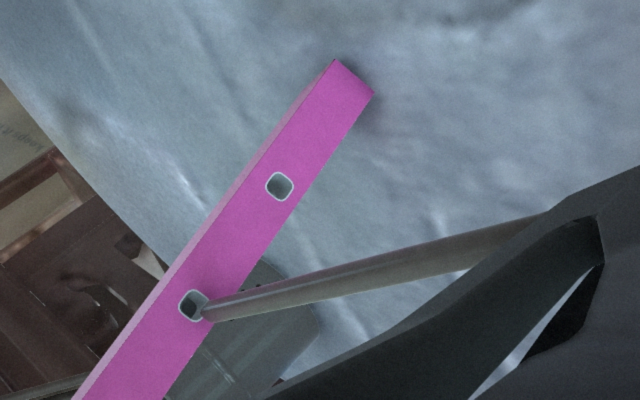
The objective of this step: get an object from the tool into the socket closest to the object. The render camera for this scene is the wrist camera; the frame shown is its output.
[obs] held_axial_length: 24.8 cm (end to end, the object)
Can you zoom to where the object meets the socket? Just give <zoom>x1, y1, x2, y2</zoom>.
<zoom>140, 260, 240, 360</zoom>
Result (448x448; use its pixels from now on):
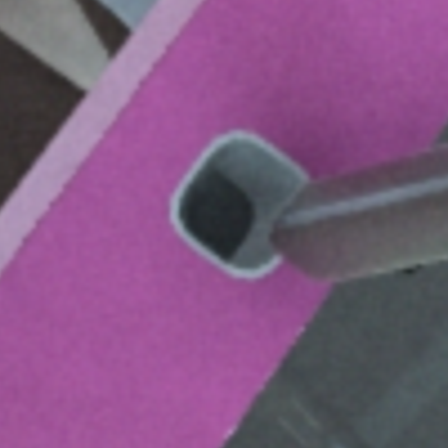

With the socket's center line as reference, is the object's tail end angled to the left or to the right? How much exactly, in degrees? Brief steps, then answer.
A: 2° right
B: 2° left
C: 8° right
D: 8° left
Leading end at (314, 233)
20 mm back along its center line: (440, 203)
If it were straight, that would be at (392, 213)
The difference has a component of 48.3 px to the right
At about 16.58 px/mm, that's 48.3 / 16.58 = 2.9 mm
Its tail end leans asin(2.9 / 20) = 8° that way, so its leading end points to the left
Answer: C

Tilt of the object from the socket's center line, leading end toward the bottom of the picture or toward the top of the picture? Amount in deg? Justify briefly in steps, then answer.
Leading end at (314, 233)
20 mm back along its center line: (440, 203)
If it were straight, that would be at (392, 213)
The difference has a component of 11.7 px toward the top of the picture
At about 17.18 px/mm, that's 11.7 / 17.18 = 0.7 mm
Its tail end leans asin(0.7 / 20) = 2° that way, so its leading end points toward the bottom of the picture
Answer: Down, 2°

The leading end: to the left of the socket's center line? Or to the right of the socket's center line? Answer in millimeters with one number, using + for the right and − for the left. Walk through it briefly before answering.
Leading end at (314, 233), socket at (243, 204)
Gap along the axis ≈ 3.4 mm
Pushed straight in, it lands at (302, 236)
Its miss has a component of 59.5 px to the right
Scale that way ≈ 15.24 px/mm
Offset = 59.5 / 15.24 = 3.9 mm
Answer: 3.9

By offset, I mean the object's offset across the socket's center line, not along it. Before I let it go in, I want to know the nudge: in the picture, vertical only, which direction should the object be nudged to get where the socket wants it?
Up
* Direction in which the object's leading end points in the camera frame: [-0.50, 0.22, 0.84]
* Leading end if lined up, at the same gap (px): (254, 201)
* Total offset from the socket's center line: 4.4 mm
